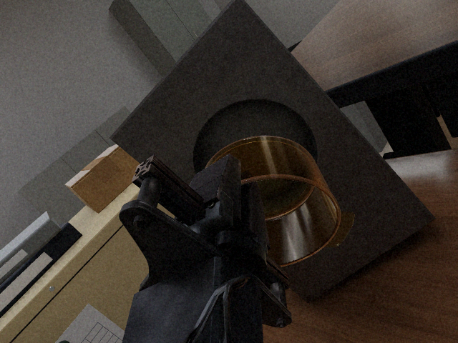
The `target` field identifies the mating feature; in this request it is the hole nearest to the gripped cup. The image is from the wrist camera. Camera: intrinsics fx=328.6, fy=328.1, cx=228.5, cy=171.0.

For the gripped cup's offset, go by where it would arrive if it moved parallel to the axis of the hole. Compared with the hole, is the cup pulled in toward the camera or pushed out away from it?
Pushed out

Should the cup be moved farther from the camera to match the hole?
No

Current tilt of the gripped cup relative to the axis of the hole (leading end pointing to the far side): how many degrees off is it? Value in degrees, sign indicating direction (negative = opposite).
-18

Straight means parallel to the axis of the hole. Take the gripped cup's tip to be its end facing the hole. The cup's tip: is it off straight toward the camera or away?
Toward, by 18°.

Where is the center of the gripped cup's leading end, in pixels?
(259, 182)

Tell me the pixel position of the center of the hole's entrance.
(254, 160)

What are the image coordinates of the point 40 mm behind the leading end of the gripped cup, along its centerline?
(267, 229)

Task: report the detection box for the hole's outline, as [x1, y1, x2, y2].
[193, 98, 317, 213]

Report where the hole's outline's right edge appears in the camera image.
(317, 151)

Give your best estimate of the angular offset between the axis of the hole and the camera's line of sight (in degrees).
23°

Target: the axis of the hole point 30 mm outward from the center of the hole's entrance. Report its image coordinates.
(257, 179)

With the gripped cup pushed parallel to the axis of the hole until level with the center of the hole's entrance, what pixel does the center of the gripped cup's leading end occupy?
(257, 174)

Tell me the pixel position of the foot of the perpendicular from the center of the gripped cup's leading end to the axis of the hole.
(256, 168)
